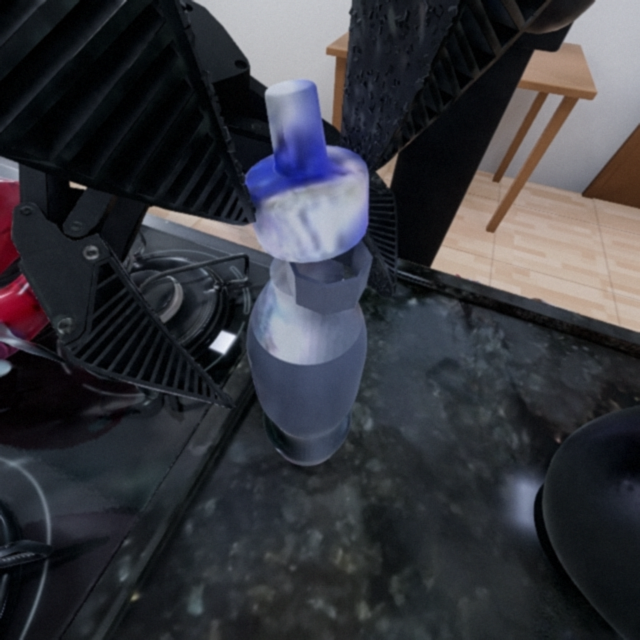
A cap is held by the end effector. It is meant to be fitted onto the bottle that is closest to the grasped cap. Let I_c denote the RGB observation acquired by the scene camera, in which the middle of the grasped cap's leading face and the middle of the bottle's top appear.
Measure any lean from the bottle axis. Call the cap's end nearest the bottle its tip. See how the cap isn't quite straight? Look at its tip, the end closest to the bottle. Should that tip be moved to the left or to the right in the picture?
Left
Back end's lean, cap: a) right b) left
b
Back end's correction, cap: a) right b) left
a
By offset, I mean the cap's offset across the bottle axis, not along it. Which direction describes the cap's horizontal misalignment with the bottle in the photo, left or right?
Left
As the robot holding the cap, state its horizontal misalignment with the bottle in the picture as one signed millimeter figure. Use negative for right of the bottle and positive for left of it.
+5.0 mm
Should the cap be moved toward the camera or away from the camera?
toward the camera
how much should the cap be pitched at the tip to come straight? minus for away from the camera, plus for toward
-4.2°
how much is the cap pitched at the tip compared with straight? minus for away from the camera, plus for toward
+4.2°
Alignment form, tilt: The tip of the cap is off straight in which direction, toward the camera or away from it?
The tip is off straight by 4.2° toward the camera.
